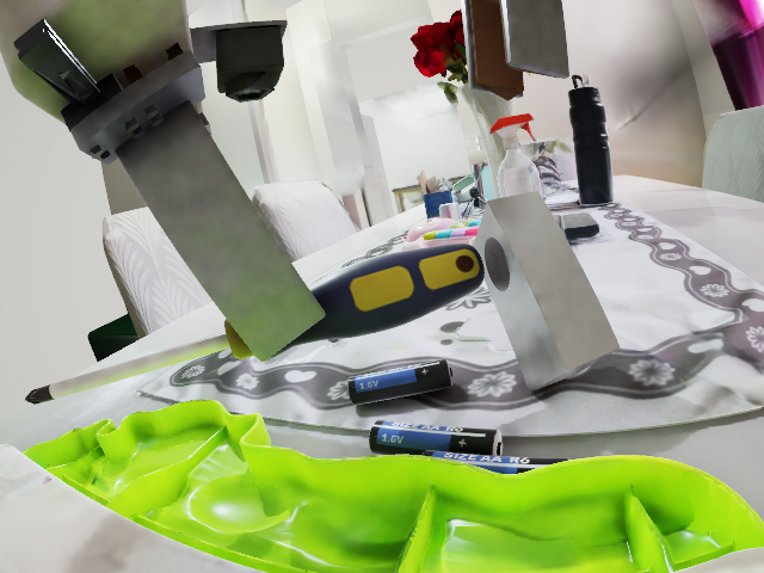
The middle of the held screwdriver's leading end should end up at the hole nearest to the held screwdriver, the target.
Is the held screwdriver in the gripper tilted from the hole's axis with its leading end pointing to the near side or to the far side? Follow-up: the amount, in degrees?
far side, 13 deg
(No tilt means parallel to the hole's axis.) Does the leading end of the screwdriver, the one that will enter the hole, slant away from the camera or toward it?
away
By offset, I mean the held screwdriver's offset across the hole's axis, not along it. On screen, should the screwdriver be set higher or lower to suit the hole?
lower
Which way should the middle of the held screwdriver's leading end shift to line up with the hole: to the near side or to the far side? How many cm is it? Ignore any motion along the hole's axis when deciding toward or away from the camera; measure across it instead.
near side, 0.47 cm
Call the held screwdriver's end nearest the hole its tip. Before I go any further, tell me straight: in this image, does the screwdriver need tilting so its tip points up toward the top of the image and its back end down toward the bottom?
No
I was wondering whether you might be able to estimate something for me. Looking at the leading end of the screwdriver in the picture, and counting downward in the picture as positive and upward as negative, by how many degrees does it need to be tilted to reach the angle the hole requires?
+2°
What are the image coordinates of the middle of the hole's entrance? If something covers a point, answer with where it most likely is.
(496, 264)
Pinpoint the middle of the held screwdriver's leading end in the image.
(473, 265)
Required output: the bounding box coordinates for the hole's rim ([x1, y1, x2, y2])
[484, 237, 509, 291]
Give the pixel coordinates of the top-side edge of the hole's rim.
(489, 237)
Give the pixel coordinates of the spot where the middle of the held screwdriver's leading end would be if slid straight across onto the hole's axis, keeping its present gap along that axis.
(478, 269)
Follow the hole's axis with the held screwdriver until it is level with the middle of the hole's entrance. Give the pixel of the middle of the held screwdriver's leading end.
(491, 260)
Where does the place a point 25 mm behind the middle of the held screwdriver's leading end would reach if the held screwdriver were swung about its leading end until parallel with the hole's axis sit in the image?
(421, 278)
